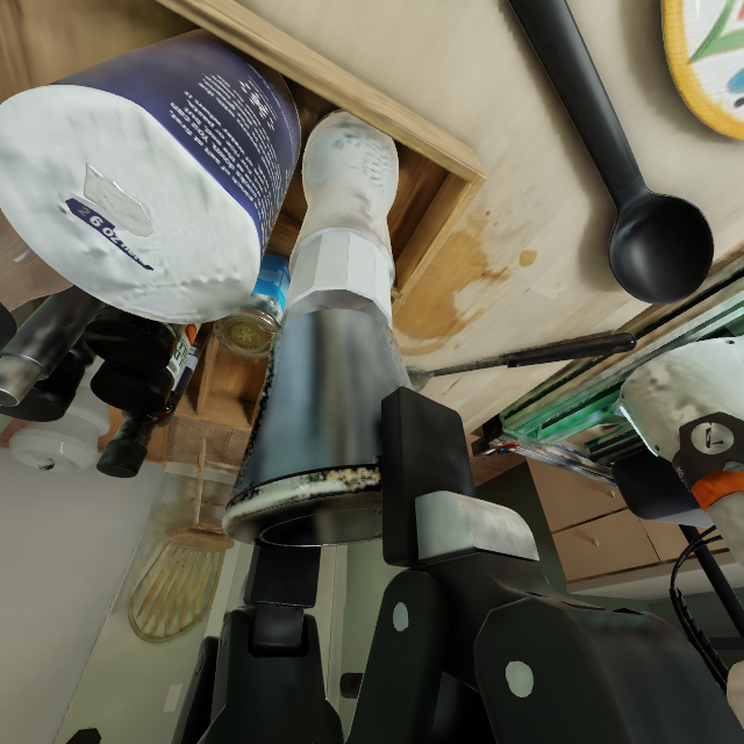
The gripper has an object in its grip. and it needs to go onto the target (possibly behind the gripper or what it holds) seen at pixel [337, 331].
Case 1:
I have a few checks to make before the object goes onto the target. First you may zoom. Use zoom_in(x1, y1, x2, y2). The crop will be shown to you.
zoom_in(150, 230, 500, 580)
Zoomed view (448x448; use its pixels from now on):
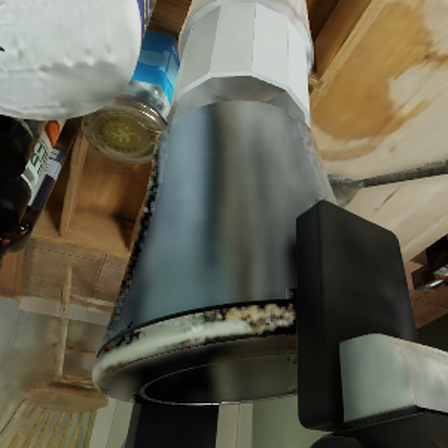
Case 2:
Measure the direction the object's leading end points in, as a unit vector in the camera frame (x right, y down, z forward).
[-0.11, -0.82, 0.57]
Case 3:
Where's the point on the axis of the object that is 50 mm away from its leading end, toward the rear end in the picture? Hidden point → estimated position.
[249, 328]
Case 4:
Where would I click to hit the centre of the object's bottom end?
[237, 158]
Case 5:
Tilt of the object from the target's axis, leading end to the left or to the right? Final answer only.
Left
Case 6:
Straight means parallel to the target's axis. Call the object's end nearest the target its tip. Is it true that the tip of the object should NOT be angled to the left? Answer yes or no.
yes
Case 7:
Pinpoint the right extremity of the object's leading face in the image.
[315, 157]
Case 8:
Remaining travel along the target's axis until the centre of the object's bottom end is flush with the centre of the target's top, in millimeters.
5.3 mm
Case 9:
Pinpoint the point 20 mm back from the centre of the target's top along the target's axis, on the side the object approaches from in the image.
[236, 182]
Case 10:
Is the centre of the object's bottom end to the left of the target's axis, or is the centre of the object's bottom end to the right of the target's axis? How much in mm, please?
Left, 0.2 mm
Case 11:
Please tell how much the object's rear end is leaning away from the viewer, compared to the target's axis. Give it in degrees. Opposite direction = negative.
+4.5
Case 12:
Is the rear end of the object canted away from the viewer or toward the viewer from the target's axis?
Away
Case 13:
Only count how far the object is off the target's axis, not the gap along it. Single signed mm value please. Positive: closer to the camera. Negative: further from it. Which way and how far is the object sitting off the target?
-6.5
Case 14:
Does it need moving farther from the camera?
No.
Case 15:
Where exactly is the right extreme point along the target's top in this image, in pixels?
[310, 136]
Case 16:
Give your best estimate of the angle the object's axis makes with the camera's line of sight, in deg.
51.9 deg
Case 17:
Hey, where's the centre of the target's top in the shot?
[240, 129]
